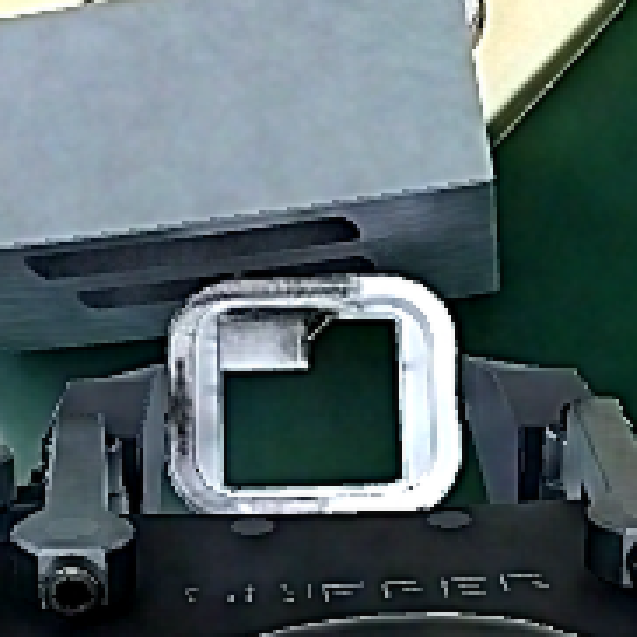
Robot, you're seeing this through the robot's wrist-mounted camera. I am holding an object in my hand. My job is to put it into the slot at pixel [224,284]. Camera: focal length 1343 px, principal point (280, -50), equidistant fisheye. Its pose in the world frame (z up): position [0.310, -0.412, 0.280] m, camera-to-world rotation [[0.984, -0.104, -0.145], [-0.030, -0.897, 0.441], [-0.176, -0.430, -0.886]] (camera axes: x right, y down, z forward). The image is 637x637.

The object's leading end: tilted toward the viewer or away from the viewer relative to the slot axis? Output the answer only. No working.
Toward

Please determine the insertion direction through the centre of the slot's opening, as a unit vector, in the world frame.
[-0.07, 1.00, 0.00]

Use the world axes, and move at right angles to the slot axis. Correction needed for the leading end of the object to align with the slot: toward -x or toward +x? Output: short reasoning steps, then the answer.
Move to the right ≈ -15.1 mm, along [0.98, 0.07, -0.16]
Move away from the viewer ≈ 11.8 mm, along [-0.16, -0.01, -0.99]
x: -15.1 × 0.98 + 11.8 × -0.16 = -16.7 mm
So: -x

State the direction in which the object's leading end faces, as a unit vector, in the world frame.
[0.01, 1.00, 0.03]

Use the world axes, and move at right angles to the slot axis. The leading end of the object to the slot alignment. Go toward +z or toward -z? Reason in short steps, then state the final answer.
Move to the right ≈ -15.1 mm, along [0.98, 0.07, -0.16]
Move away from the viewer ≈ 11.8 mm, along [-0.16, -0.01, -0.99]
z: -15.1 × -0.16 + 11.8 × -0.99 = -9.3 mm
So: -z

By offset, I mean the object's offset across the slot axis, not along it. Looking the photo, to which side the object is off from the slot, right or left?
Right

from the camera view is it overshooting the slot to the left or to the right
to the right

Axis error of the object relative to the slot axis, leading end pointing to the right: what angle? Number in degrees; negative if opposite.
4

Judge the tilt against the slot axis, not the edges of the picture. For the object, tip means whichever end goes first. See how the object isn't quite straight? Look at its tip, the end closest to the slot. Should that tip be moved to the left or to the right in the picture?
Left

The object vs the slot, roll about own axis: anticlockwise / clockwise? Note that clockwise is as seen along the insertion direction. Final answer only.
Clockwise

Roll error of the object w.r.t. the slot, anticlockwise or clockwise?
Clockwise

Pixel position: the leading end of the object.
(309, 276)

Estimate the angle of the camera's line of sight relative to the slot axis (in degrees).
77

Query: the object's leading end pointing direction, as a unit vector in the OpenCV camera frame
[-0.02, -0.91, 0.41]

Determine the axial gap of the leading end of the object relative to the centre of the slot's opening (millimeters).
2.7

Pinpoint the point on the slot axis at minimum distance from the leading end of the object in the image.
(226, 298)

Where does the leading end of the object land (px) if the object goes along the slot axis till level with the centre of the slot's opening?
(307, 261)

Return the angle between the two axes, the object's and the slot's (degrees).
5
